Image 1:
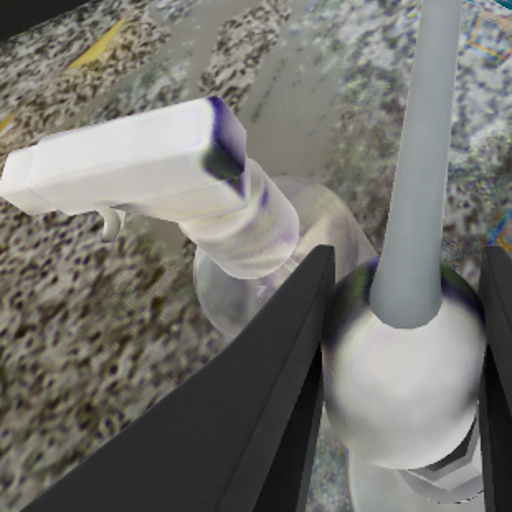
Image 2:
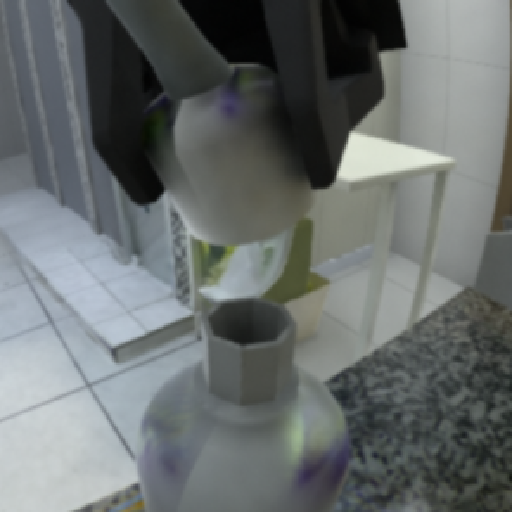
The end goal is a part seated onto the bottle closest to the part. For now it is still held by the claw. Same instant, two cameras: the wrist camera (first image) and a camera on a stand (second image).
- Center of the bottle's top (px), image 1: (432, 420)
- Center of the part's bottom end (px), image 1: (400, 389)
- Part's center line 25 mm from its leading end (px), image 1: (406, 289)
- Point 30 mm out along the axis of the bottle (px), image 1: (396, 381)
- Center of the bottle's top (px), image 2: (248, 320)
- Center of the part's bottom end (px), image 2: (249, 197)
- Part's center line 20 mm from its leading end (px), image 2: (207, 97)
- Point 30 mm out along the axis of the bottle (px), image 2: (247, 176)
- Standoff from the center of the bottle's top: 26.0 mm
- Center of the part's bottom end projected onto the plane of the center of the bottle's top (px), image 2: (249, 319)
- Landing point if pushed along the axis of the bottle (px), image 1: (431, 422)
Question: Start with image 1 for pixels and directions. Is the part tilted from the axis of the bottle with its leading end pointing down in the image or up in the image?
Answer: Down
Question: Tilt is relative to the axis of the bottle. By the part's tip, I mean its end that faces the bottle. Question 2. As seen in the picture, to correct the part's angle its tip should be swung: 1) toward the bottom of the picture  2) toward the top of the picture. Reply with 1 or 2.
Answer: 2
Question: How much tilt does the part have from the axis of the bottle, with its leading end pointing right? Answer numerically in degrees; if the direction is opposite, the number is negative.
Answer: -14
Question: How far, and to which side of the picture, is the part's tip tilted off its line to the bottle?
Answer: 14° to the left
